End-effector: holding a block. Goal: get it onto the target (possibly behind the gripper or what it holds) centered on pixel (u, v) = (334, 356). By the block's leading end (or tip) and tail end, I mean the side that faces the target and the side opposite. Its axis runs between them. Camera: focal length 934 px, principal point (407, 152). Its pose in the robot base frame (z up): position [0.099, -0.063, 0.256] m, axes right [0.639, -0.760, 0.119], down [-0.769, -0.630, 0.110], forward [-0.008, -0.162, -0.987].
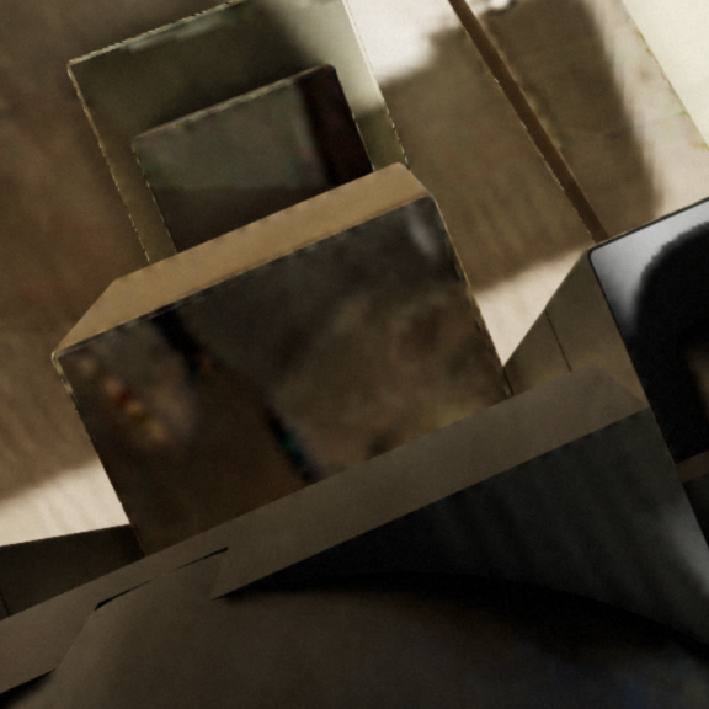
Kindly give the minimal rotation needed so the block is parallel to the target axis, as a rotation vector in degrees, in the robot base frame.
[1, 0, 0]
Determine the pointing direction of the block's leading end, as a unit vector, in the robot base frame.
[0.00, -0.02, -1.00]
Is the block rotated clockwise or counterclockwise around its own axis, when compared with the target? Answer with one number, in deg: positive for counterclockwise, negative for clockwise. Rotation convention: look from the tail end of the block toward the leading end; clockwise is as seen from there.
1
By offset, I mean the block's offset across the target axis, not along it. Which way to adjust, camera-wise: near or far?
Near.
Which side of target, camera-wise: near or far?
Far.
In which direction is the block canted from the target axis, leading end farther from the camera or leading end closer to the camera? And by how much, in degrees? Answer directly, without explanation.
Farther, 1 deg
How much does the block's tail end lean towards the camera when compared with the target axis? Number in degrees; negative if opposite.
1
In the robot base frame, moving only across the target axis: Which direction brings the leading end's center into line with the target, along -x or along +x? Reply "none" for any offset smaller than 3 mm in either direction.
none
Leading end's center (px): (349, 433)
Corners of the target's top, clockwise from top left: (125, 138), (334, 59), (522, 552), (333, 632)
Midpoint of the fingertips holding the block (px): (369, 467)
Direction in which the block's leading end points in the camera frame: [-0.11, -0.10, 0.99]
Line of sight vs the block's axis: 23 deg
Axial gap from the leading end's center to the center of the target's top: 31.7 mm
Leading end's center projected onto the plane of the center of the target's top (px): (340, 369)
